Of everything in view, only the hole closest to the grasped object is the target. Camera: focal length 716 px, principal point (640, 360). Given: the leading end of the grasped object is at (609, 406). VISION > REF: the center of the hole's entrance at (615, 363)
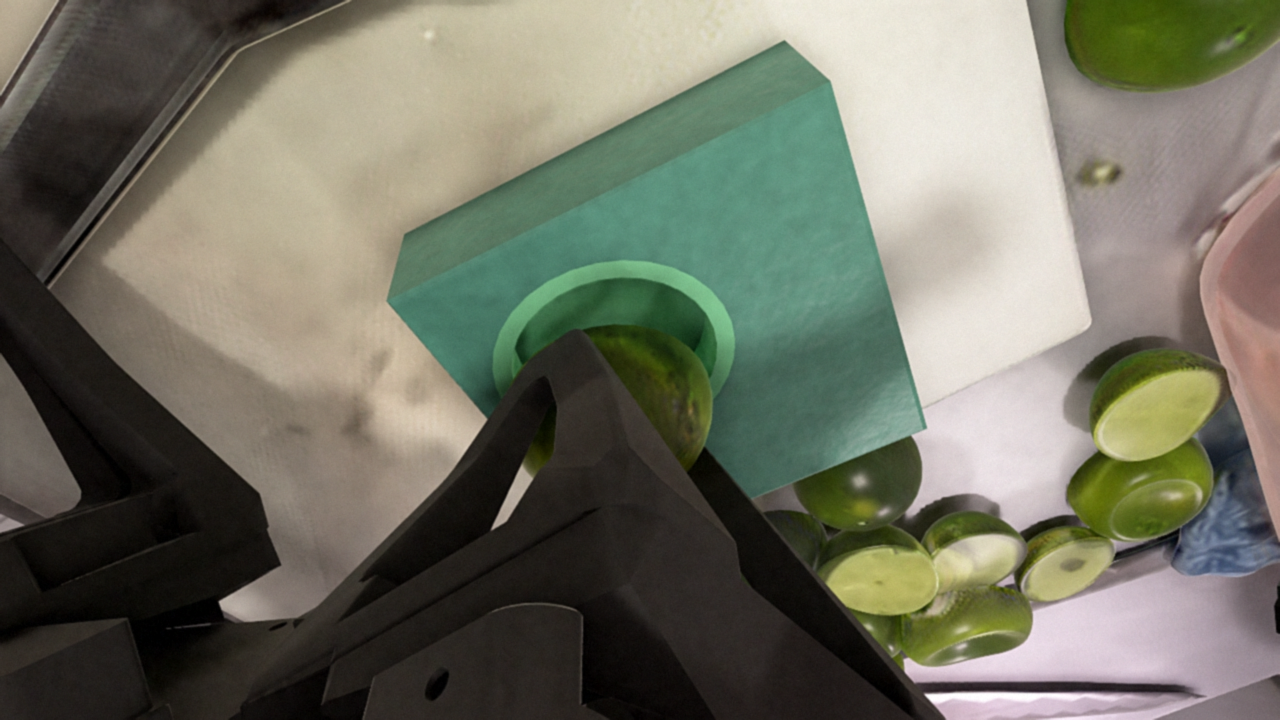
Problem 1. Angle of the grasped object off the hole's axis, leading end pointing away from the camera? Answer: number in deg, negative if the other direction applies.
1

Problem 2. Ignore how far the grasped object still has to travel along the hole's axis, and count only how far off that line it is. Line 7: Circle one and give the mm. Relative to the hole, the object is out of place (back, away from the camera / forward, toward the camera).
Back, away from the camera, 6 mm

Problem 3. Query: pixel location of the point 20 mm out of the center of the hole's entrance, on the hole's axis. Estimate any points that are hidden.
(625, 423)

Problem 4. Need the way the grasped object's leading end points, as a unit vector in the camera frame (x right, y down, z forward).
[-0.13, -0.59, 0.79]

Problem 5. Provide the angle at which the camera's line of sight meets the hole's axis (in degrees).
38°

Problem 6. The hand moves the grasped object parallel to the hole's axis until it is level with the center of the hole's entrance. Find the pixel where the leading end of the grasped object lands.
(605, 385)

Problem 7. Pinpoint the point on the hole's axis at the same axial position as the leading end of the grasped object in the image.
(619, 384)
